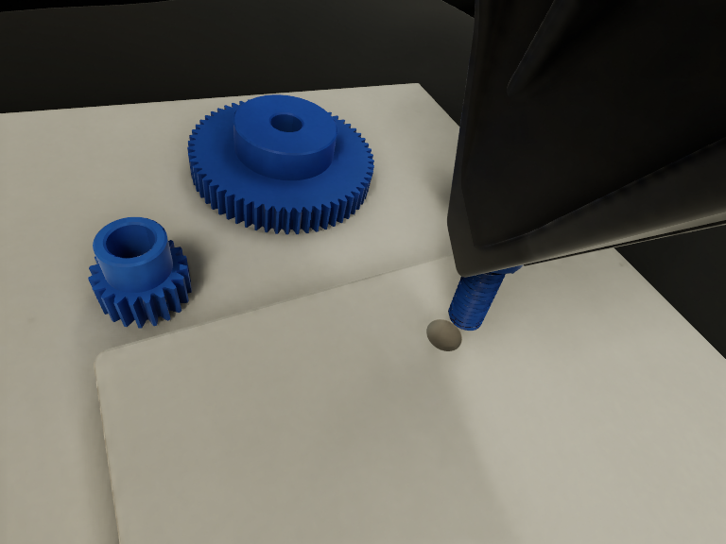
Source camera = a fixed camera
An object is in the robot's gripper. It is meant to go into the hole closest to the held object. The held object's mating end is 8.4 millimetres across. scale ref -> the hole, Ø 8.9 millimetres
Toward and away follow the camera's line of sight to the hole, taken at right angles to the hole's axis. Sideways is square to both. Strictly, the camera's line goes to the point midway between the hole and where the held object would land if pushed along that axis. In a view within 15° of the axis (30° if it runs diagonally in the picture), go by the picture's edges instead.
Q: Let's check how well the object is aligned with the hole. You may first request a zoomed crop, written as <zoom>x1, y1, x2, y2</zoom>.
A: <zoom>380, 270, 510, 400</zoom>
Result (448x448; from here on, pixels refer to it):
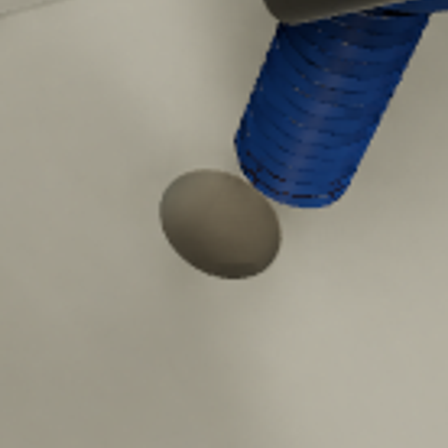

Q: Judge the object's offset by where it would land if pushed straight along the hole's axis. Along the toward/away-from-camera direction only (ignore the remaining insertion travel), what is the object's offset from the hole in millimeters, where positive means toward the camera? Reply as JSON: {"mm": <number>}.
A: {"mm": -1}

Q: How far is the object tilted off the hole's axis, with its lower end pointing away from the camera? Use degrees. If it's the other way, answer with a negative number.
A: -4

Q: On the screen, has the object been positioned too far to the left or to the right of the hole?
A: It has been positioned too far to the right.

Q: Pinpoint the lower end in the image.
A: (291,161)

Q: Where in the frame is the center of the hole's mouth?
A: (221,221)

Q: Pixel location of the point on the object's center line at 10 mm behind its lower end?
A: (333,60)

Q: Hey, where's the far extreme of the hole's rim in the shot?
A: (247,181)

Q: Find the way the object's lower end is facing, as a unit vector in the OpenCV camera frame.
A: [-0.11, 0.72, 0.68]

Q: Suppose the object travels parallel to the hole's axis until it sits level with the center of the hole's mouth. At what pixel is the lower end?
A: (249,224)

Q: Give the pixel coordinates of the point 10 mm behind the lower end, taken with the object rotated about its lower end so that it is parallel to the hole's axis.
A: (348,76)

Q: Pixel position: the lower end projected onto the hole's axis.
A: (261,158)
